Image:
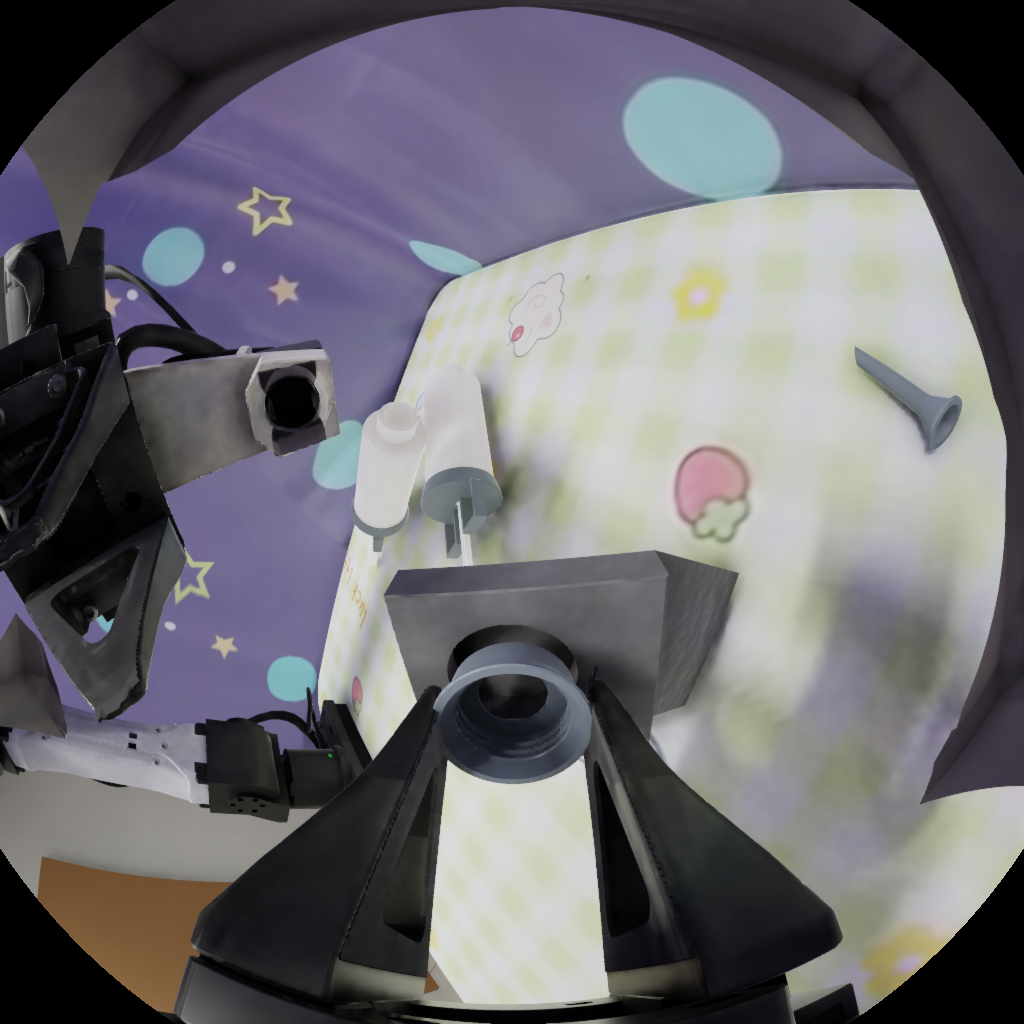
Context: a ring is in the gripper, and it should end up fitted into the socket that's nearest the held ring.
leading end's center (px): (513, 693)
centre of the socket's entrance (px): (512, 676)
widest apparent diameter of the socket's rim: 131 px
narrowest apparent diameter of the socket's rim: 93 px
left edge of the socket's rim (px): (447, 671)
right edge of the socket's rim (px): (577, 678)
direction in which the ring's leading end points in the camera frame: [0.02, -0.19, 0.98]
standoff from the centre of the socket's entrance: 6.3 mm
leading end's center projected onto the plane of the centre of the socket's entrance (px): (514, 676)
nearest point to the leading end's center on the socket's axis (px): (511, 693)
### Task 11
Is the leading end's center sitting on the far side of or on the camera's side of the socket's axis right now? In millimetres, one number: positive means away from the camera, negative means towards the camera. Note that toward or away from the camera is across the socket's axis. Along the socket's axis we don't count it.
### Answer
0.0
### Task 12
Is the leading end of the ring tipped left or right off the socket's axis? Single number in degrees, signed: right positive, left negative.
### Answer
-1
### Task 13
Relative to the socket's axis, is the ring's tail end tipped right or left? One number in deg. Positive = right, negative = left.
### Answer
1
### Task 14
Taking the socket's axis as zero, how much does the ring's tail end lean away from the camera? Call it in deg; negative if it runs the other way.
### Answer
-10
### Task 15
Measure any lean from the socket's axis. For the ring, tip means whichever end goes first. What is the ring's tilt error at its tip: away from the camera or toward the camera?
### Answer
The tip is off by 10° away from the camera.
